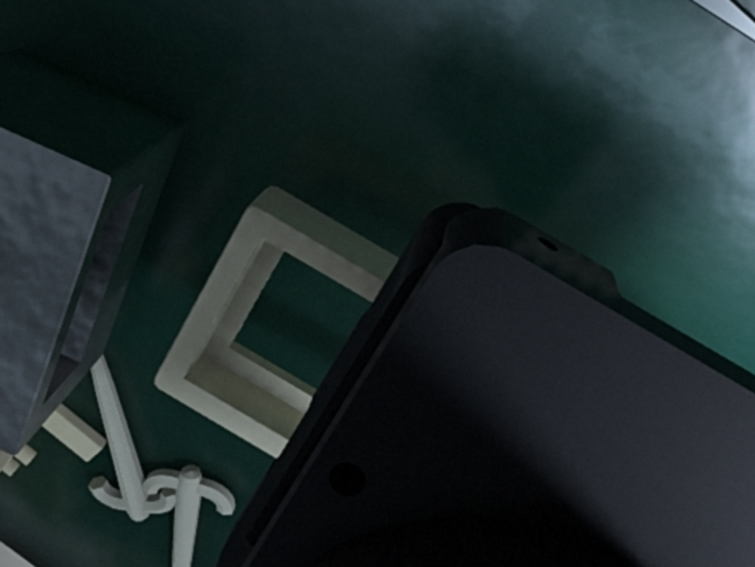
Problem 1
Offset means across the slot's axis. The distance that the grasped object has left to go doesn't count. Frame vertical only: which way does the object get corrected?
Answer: Toward the bottom
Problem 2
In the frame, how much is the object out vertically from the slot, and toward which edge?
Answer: 13 mm, toward the top edge
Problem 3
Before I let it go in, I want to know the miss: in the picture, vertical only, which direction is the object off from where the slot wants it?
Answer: Up
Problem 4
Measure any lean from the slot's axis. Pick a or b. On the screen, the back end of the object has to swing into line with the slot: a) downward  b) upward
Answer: b
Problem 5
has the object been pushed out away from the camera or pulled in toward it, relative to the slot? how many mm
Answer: pulled in toward the camera, 5 mm
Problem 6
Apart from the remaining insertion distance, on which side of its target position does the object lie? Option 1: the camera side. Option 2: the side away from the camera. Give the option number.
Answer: 1
